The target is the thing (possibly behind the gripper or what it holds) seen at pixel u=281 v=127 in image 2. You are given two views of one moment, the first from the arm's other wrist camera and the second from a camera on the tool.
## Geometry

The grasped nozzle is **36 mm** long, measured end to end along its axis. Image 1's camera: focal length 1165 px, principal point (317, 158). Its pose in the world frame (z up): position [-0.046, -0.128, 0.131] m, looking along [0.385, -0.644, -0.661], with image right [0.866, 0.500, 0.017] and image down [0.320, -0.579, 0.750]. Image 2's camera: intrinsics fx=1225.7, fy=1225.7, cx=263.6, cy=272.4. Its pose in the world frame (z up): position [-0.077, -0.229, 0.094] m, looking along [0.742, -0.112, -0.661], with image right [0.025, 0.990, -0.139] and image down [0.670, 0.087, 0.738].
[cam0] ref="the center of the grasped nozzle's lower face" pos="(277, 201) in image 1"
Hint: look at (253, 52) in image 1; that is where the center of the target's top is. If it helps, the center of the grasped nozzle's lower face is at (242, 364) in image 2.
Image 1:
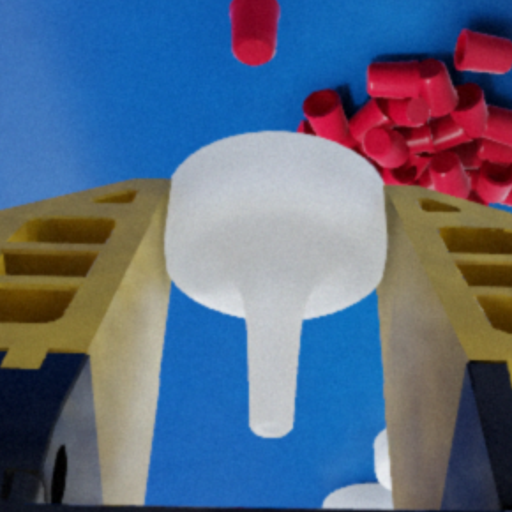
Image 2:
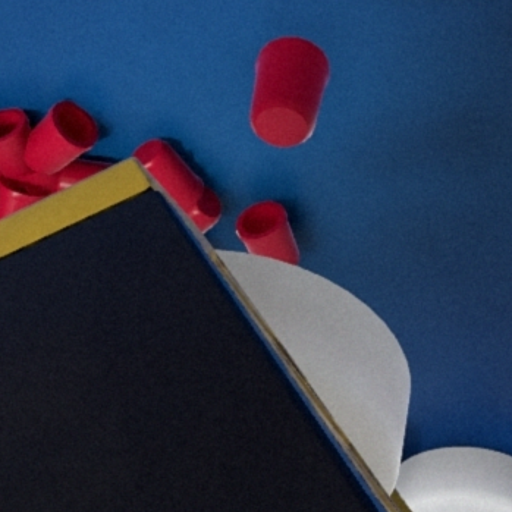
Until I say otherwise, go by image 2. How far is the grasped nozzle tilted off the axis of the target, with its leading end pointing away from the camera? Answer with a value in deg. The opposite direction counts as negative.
-1
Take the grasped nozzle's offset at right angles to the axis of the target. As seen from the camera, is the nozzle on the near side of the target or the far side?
far
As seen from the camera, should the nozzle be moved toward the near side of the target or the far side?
near
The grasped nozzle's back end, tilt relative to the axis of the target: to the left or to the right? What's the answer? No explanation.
Left
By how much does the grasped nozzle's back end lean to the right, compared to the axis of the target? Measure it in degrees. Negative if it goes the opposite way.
-3
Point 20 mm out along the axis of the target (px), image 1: (251, 145)
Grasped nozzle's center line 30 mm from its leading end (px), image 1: (272, 387)
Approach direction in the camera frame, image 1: [-0.02, -0.75, 0.66]
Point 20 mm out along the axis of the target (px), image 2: (254, 262)
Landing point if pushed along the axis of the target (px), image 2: (282, 158)
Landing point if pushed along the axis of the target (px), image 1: (278, 62)
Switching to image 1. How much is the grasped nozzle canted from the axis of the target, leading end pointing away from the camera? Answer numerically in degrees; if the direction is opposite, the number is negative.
-3
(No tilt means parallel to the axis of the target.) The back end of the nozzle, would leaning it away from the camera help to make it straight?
No
